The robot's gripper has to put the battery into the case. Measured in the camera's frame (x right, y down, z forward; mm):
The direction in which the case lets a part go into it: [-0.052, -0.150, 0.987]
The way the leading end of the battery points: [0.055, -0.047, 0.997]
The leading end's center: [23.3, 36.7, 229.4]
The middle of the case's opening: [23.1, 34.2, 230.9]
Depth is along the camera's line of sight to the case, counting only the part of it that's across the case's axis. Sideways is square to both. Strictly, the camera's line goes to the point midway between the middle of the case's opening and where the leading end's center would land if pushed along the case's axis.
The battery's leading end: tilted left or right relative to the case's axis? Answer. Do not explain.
right
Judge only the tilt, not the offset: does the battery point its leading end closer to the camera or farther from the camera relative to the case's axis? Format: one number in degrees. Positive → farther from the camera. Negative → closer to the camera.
8
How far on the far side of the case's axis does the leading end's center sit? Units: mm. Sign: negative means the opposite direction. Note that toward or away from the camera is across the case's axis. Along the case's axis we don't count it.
2.1
